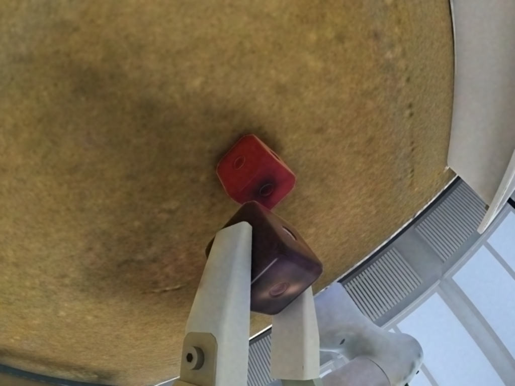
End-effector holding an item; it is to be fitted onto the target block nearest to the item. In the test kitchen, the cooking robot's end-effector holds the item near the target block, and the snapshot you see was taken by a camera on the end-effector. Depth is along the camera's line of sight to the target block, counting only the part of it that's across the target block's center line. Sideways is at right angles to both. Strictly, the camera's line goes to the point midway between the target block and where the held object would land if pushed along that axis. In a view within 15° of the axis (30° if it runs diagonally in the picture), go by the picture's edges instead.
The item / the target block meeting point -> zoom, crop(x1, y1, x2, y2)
crop(130, 140, 360, 370)
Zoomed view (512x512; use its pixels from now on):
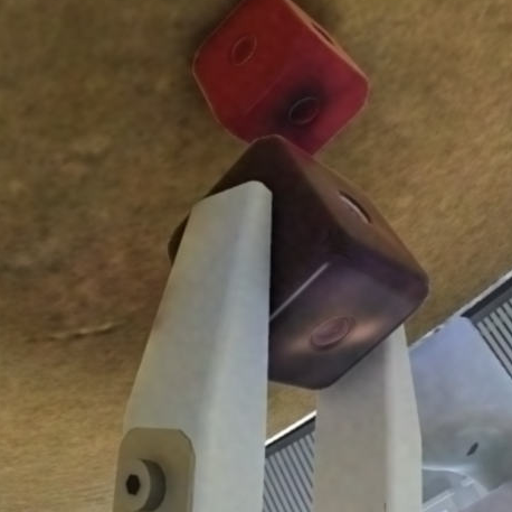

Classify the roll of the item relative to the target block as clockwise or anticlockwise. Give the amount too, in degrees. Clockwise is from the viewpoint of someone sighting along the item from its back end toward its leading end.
0.6° anticlockwise

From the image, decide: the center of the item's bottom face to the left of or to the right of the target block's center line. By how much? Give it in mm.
21 mm left

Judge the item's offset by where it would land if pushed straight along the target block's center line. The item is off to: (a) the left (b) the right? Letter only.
a

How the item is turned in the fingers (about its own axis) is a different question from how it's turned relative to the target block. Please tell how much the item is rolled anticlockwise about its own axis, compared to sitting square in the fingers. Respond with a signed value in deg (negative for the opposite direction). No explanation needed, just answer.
0.5

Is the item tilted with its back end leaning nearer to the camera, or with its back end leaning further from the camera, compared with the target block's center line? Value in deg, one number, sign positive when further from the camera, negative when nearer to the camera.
-7.6

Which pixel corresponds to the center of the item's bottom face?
(265, 213)

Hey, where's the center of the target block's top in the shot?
(305, 112)

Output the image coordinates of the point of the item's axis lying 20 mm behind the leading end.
(299, 275)

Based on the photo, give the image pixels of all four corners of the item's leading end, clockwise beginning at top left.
(263, 123), (361, 187), (266, 283), (159, 240)

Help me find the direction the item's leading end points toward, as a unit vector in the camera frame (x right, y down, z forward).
[-0.37, -0.52, 0.77]

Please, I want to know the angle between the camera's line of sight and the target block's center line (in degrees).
47.7

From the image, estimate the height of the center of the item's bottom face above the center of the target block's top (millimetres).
24

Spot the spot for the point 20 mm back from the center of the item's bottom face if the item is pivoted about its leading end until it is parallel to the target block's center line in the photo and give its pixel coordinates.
(301, 282)

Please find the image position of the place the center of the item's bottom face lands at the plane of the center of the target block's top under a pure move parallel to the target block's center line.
(229, 146)
